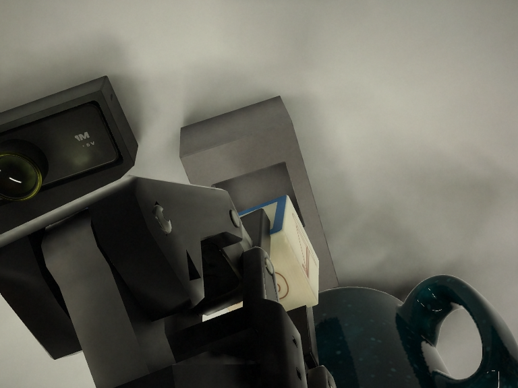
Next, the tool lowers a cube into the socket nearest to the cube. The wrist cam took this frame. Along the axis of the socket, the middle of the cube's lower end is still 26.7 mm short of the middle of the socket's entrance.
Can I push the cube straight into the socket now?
No. Tilt the cube's rear end 10.9° right and 5.9° to the far side, pivoting on its leading end. Twist it 7.9° clockwise, as seen from its rear end. Then push it straight in.
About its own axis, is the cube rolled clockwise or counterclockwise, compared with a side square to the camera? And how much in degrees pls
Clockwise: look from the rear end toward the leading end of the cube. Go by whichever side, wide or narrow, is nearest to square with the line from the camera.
Counterclockwise, 33.8°
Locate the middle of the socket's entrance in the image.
[259, 206]
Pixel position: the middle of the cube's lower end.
[267, 240]
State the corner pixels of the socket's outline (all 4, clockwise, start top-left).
[210, 185], [285, 160], [305, 226], [234, 249]
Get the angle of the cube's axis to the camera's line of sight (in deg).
27.9°
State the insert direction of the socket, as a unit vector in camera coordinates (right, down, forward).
[-0.11, -0.44, 0.89]
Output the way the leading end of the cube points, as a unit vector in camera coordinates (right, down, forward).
[0.10, -0.39, 0.92]
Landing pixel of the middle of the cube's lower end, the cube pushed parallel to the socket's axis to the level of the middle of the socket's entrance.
[260, 207]
